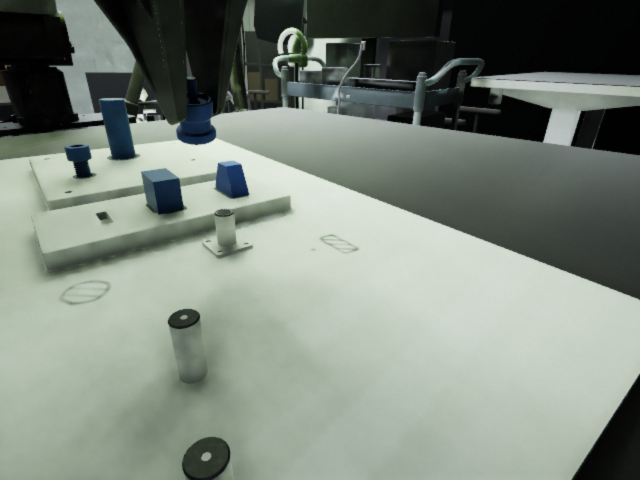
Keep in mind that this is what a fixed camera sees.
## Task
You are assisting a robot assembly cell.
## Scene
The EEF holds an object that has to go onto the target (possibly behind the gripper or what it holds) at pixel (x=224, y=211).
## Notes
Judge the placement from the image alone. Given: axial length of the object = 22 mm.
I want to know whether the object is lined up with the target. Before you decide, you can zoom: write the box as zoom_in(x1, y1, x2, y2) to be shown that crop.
zoom_in(100, 40, 300, 240)
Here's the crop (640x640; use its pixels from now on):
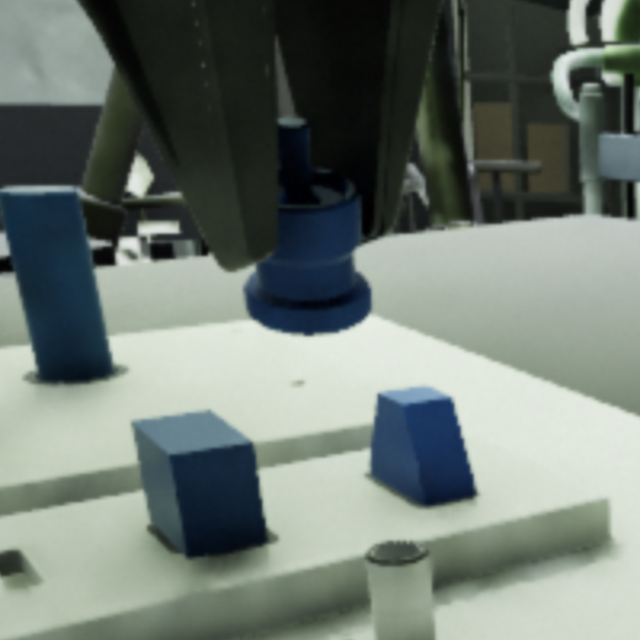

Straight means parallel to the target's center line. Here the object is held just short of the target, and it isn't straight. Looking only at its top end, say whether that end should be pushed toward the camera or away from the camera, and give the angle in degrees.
Away from the camera, 15°

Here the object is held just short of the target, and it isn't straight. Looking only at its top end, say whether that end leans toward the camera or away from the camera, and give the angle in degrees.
Toward the camera, 15°

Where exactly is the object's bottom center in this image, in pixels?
[310, 309]

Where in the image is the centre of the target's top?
[396, 550]

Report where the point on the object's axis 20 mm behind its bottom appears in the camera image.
[293, 141]

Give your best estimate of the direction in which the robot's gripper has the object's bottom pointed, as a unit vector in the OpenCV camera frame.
[-0.12, 0.76, 0.64]

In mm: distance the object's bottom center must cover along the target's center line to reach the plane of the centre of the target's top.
32.6 mm

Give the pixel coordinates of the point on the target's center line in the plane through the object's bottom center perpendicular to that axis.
[372, 305]

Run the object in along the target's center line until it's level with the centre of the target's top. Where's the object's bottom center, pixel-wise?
[340, 558]

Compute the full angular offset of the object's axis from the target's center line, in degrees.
15°
